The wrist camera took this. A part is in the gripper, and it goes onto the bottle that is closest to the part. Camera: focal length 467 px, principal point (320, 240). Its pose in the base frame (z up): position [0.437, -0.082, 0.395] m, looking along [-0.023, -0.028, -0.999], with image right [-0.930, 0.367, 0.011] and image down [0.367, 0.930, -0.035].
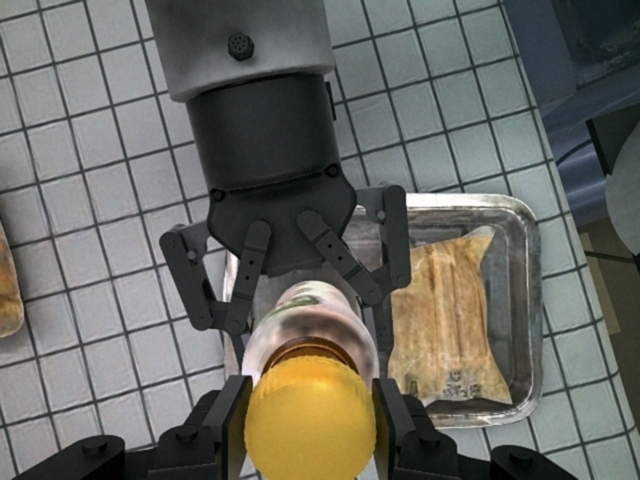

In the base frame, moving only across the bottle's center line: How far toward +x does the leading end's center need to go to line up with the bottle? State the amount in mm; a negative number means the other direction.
+1.9

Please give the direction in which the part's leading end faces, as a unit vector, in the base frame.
[-0.11, -0.25, -0.96]

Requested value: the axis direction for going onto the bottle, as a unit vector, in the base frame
[0.00, 0.00, -1.00]

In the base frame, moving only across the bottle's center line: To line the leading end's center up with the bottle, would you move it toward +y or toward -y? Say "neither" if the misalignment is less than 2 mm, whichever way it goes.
+y

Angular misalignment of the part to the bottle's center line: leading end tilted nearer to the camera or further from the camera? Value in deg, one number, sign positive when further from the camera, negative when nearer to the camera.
-16

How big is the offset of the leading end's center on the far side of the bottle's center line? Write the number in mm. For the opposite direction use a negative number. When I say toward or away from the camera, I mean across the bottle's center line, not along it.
-3.2

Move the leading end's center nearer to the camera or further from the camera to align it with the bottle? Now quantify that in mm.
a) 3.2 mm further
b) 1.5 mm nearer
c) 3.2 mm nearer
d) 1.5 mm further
a

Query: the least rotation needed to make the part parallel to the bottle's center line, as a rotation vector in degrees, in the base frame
[14, -7, 0]

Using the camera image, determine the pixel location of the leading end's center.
(311, 412)

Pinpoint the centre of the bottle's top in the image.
(309, 399)

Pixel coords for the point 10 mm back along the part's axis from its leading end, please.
(310, 432)

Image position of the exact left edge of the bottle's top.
(263, 398)

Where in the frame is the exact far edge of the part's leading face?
(309, 466)

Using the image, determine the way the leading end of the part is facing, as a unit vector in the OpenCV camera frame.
[0.00, -0.24, 0.97]

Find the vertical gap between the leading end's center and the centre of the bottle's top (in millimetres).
23.4 mm

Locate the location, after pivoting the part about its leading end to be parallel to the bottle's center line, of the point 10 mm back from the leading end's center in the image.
(310, 423)

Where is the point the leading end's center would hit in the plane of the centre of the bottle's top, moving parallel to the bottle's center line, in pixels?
(311, 390)
